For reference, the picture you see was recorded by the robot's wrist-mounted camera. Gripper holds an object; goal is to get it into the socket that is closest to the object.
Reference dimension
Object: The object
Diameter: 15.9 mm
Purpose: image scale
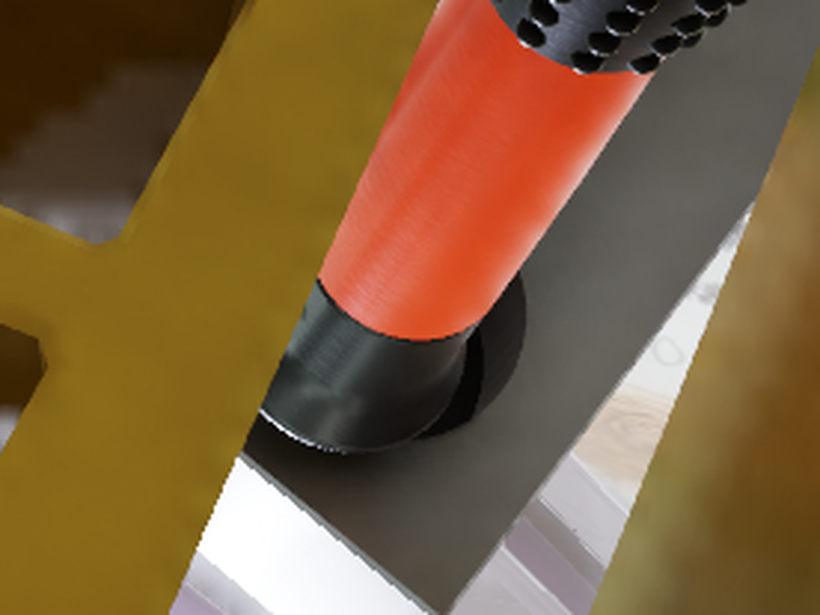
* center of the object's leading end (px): (341, 342)
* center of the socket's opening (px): (385, 300)
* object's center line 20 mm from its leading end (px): (421, 223)
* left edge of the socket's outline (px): (242, 293)
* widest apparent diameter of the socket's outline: 292 px
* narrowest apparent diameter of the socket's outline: 266 px
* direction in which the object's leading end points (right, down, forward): [-0.18, 0.44, 0.88]
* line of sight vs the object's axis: 24°
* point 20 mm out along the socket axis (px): (456, 189)
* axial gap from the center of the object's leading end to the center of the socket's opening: 0.14 cm
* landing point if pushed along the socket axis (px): (337, 349)
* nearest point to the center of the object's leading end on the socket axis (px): (390, 293)

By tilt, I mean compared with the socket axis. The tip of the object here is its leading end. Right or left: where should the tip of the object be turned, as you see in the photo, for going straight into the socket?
right

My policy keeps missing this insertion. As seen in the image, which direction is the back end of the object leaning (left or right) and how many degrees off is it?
Right, 2 degrees

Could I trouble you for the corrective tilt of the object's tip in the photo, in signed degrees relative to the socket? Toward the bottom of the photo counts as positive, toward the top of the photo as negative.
-2°

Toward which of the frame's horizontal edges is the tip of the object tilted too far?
Toward the bottom edge

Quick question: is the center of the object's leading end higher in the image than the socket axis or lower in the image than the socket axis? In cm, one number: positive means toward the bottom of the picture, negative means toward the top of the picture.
+0.36
